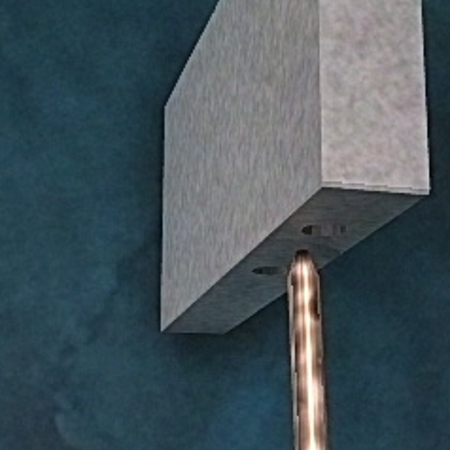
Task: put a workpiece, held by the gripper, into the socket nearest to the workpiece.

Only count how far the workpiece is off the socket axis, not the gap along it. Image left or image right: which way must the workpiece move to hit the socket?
Image right

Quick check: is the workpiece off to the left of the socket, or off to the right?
It's off to the left.

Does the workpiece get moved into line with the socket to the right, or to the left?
right

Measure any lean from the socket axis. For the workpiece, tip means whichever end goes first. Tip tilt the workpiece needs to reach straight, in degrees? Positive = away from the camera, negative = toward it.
-5°

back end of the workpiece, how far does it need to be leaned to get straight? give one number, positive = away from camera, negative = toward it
+5°

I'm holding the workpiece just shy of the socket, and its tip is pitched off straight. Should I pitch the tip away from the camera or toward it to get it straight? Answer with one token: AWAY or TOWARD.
TOWARD

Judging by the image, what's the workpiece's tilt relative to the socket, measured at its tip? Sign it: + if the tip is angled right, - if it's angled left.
-2°

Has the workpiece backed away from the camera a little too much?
Yes

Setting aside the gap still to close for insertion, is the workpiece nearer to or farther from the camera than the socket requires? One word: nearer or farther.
farther

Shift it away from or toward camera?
Toward
